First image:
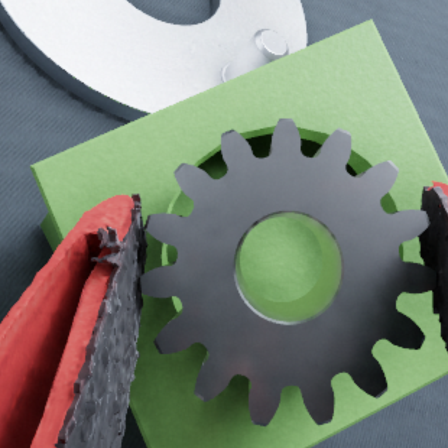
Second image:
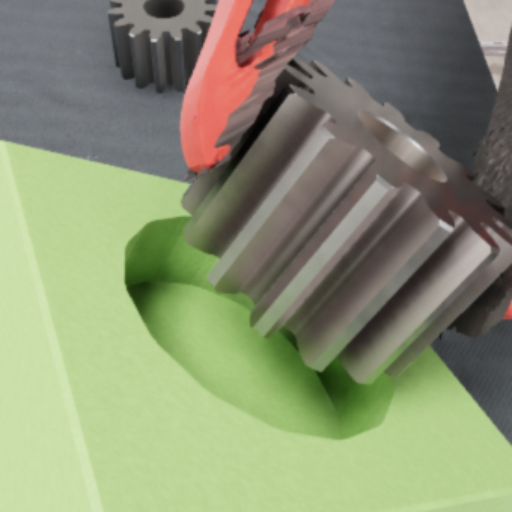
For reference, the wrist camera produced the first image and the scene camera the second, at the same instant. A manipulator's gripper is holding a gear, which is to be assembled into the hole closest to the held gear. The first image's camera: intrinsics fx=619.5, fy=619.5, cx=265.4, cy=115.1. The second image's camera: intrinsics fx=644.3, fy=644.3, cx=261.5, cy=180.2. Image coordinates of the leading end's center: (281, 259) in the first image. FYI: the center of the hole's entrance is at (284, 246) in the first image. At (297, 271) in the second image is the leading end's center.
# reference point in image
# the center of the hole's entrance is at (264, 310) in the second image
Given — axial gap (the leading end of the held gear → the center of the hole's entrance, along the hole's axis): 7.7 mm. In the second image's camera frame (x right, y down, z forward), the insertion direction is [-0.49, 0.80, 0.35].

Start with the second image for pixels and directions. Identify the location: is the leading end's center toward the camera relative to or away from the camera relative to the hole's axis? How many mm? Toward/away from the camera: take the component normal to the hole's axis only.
away, 2.3 mm
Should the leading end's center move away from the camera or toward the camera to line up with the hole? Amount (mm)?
toward, 2.3 mm
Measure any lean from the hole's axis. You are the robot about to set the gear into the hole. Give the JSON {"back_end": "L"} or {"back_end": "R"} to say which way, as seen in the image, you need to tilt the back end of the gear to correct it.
{"back_end": "L"}
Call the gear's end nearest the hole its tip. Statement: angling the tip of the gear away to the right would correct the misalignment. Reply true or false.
true
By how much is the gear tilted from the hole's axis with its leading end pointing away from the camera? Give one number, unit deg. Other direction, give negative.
1
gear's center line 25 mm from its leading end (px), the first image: (288, 266)
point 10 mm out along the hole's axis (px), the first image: (291, 250)
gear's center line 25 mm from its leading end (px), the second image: (399, 148)
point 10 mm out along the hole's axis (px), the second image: (296, 262)
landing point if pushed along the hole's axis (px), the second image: (272, 307)
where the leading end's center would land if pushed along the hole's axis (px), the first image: (276, 255)
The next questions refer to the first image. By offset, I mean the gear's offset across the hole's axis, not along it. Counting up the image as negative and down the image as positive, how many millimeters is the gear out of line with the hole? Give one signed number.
+1.8 mm
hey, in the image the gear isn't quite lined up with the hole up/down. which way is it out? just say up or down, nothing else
down
